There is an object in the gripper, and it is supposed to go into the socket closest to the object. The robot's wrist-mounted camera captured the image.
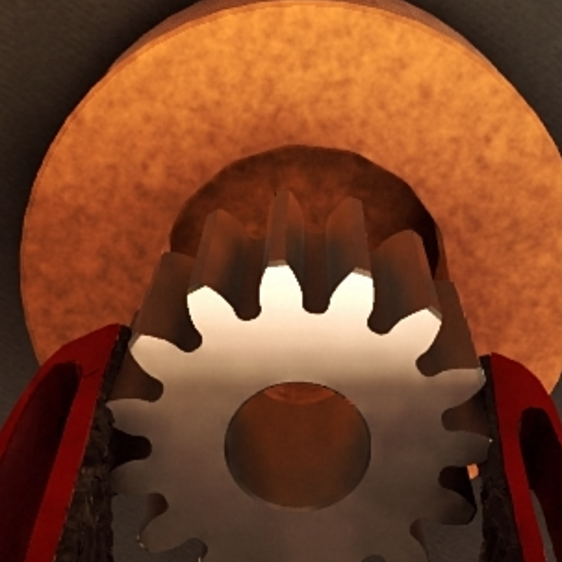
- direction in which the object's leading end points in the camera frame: [-0.02, -0.33, 0.94]
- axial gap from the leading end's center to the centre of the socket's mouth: 32.0 mm
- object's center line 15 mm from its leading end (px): [298, 403]
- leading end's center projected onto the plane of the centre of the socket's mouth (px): [299, 265]
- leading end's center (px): [300, 349]
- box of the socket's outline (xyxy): [160, 145, 450, 417]
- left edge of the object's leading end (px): [132, 351]
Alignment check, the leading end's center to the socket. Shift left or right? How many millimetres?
0.8 mm right
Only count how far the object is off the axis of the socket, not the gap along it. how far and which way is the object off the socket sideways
0.8 mm left
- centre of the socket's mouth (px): [304, 286]
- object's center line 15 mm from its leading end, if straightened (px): [300, 400]
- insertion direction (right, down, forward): [-0.03, -0.31, 0.95]
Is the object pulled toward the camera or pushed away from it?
pulled
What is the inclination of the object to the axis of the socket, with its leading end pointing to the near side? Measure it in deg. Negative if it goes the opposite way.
1
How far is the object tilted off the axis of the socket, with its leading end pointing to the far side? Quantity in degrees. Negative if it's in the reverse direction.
-1
